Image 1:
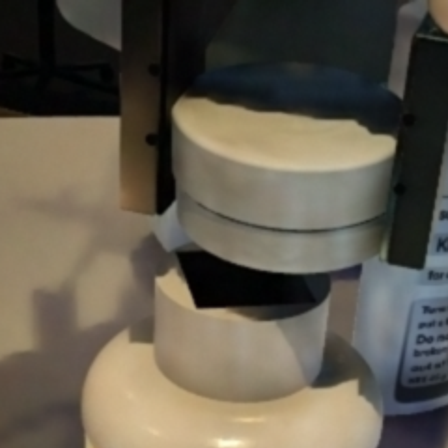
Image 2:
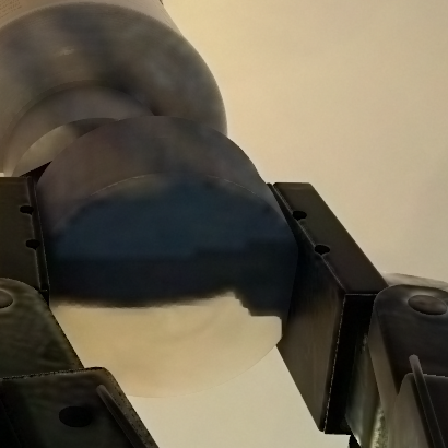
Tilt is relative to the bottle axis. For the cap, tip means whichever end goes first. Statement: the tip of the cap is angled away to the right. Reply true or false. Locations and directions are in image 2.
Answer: true
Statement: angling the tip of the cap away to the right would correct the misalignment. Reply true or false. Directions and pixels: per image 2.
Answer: false
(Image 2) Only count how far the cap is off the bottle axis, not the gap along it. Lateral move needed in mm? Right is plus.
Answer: -6.9 mm
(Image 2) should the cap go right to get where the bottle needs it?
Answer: no
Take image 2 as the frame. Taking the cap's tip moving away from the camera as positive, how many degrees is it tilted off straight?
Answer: -5.5°
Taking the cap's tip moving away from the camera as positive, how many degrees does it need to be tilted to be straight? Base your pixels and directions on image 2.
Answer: 5.5°
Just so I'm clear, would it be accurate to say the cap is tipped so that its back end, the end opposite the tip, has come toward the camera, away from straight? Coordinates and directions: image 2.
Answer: No
